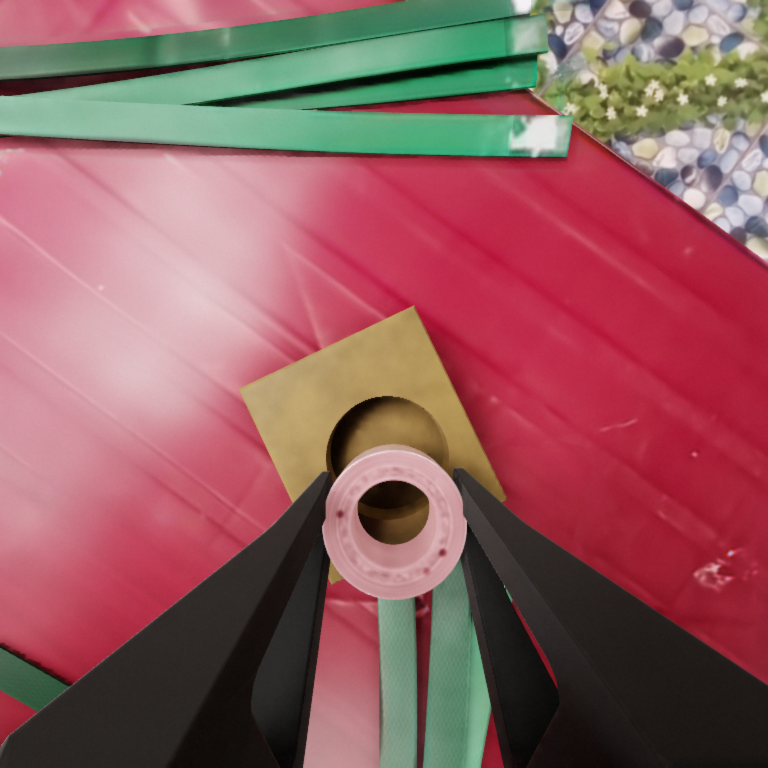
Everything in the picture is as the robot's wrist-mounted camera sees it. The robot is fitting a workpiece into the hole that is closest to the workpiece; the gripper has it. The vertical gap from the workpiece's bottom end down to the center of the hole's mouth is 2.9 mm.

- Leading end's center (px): [393, 506]
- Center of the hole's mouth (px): [387, 457]
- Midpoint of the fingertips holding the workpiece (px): [392, 484]
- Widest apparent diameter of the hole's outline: 124 px
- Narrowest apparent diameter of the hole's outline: 122 px
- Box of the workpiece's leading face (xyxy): [331, 444, 455, 571]
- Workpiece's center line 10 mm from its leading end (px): [393, 516]
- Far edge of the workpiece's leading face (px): [399, 571]
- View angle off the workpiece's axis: 15.9 degrees
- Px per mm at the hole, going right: 2.9
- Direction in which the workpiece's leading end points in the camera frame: [0.01, 0.08, 1.00]
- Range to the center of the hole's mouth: 11.4 cm
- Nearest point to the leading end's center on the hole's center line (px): [387, 459]
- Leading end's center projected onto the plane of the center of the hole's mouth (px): [393, 503]
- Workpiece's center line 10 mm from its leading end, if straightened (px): [394, 518]
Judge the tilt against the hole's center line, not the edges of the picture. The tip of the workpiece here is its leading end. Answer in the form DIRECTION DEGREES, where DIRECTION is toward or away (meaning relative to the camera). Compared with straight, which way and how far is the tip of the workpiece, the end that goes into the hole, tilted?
away 4.2
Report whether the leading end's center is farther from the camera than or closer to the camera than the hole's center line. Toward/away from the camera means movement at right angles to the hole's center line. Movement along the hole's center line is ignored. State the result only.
Farther
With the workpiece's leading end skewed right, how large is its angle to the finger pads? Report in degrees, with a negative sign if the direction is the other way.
+0.3
